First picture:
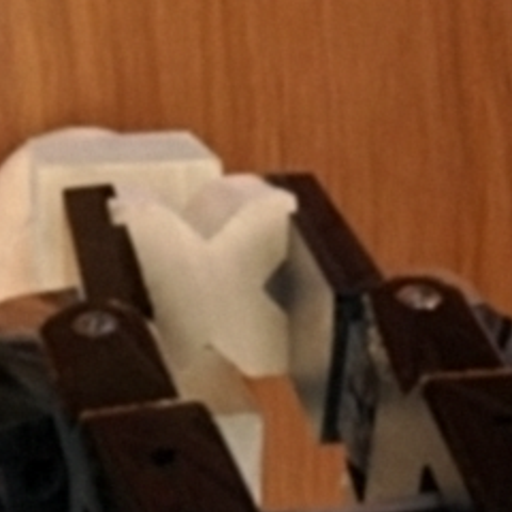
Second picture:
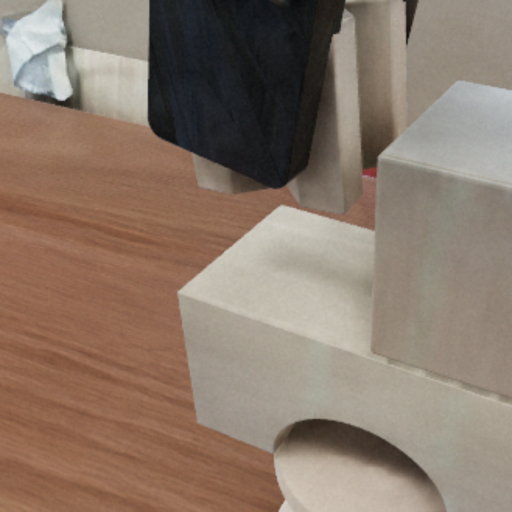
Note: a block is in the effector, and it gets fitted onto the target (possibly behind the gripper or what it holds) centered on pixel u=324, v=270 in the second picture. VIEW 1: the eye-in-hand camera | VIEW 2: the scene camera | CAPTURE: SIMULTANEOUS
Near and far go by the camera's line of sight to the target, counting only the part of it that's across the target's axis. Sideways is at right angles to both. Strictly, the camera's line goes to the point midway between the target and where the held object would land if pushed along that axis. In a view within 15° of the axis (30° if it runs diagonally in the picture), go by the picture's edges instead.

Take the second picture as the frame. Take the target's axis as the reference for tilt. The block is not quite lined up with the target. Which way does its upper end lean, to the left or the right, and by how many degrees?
To the left, 4°

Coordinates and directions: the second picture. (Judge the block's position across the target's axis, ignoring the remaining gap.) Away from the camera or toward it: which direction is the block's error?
Away from the camera.

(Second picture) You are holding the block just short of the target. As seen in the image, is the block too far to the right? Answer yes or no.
No

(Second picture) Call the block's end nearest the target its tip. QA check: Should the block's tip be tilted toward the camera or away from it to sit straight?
The tip should be tilted 3° away from the camera.

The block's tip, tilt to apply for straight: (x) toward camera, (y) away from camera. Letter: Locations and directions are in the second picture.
y
